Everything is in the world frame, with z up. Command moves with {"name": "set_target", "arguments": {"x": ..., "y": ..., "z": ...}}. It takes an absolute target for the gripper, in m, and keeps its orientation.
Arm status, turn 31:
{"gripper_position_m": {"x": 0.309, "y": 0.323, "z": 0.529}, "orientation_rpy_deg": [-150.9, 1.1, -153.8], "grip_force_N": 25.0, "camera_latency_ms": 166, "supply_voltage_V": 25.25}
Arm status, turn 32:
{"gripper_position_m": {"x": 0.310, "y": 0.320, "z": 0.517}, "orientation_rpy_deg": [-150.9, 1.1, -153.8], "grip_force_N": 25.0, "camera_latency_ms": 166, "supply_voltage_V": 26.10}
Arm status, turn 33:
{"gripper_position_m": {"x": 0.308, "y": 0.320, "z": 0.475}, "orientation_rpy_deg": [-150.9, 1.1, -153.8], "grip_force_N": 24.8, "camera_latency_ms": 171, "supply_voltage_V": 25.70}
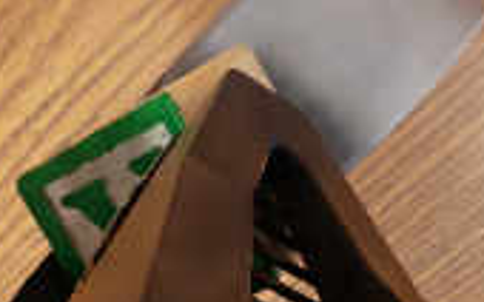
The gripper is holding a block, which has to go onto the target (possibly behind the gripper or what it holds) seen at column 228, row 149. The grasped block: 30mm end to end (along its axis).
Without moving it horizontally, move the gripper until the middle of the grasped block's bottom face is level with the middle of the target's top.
{"name": "set_target", "arguments": {"x": 0.308, "y": 0.320, "z": 0.471}}

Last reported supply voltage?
25.70 V

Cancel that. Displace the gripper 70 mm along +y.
{"name": "set_target", "arguments": {"x": 0.308, "y": 0.390, "z": 0.475}}
